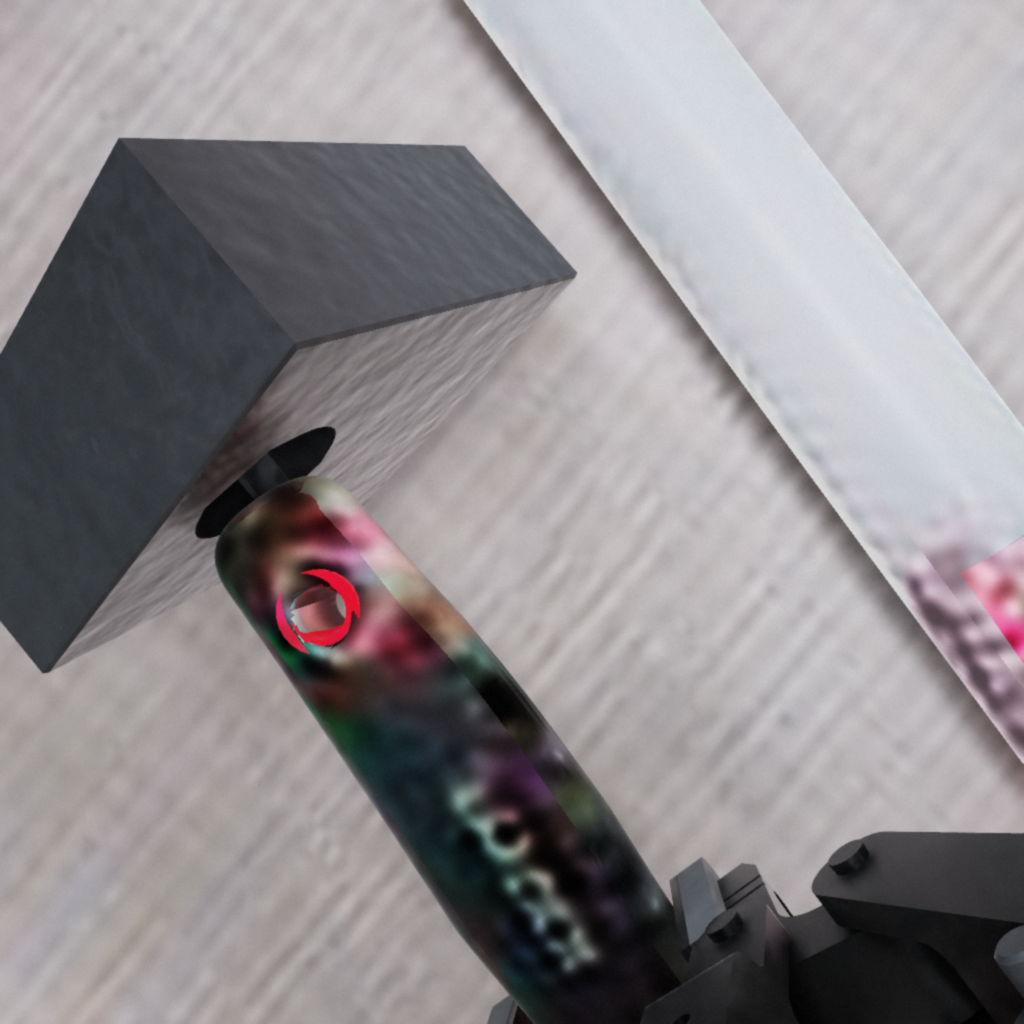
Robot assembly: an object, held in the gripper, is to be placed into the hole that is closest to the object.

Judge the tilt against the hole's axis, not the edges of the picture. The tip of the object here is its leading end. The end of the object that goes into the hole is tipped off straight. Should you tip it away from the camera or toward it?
away

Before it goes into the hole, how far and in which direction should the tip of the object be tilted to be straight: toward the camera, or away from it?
3.3° away from the camera

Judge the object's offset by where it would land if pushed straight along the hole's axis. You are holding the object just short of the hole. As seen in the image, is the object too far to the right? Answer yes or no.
No

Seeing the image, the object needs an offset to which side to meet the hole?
The right
